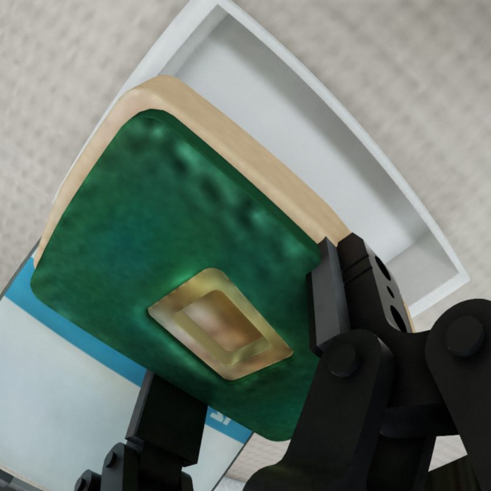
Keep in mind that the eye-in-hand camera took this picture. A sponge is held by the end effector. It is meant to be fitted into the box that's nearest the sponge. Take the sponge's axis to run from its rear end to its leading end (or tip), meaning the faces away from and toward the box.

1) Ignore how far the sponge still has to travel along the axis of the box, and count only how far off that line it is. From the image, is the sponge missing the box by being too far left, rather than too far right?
Yes
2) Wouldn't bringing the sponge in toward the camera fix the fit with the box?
Yes
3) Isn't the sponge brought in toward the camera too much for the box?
No
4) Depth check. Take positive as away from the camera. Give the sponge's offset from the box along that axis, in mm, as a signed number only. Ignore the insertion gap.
+6.2
